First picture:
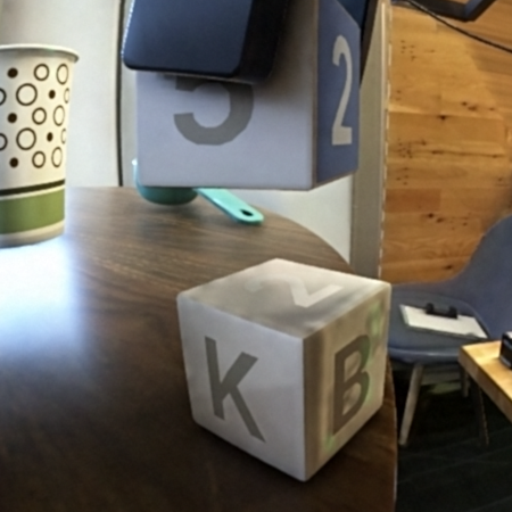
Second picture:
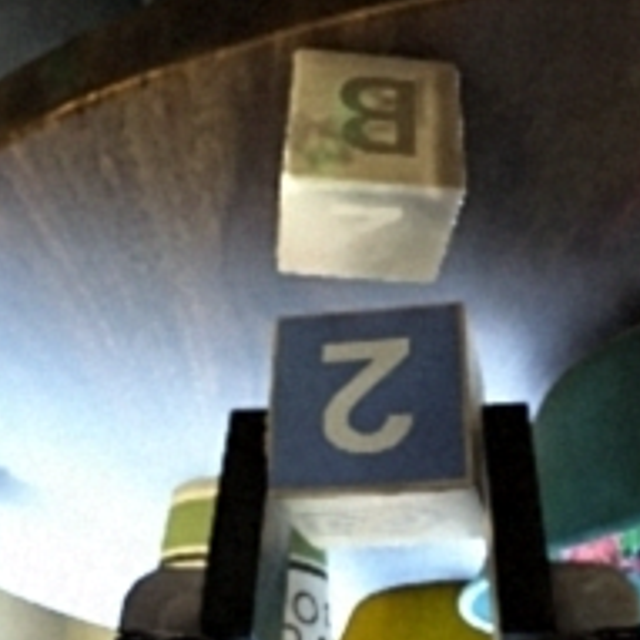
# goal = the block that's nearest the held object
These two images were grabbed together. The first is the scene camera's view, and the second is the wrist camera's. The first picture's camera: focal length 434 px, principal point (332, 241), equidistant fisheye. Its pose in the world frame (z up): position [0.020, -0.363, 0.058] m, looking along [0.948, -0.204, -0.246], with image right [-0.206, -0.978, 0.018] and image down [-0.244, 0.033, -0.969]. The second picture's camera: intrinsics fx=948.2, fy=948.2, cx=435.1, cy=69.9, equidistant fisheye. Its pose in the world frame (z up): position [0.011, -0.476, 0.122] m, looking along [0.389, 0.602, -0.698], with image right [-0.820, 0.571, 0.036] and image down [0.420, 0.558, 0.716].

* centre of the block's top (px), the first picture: (286, 287)
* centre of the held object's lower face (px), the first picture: (257, 179)
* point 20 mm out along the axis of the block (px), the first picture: (285, 179)
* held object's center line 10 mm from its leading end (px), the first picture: (256, 120)
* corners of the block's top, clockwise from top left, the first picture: (173, 292), (276, 256), (394, 281), (303, 339)
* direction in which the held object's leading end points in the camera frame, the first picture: [-0.01, 0.97, 0.24]
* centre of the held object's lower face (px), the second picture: (385, 349)
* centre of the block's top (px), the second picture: (365, 235)
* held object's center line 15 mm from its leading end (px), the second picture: (385, 434)
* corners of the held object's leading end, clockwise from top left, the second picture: (271, 313), (465, 296), (484, 379), (318, 392)
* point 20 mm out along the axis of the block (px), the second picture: (364, 338)
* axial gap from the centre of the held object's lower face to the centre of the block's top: 20.1 mm
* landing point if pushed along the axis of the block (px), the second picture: (384, 247)
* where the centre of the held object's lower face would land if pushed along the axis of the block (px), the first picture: (259, 289)
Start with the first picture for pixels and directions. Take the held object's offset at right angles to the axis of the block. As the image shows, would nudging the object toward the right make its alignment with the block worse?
No
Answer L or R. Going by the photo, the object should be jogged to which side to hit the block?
R
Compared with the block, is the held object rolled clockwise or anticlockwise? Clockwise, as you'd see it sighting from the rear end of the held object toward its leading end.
anticlockwise
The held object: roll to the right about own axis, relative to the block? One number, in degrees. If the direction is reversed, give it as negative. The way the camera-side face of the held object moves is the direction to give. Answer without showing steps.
18
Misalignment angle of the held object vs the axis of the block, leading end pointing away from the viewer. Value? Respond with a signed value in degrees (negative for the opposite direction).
0
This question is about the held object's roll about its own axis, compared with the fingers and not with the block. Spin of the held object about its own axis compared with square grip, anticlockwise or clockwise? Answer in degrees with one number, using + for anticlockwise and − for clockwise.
6
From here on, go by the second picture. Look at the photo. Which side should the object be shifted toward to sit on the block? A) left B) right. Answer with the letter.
A
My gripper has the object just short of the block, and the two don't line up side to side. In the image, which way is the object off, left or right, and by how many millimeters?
Right, 3.3 mm
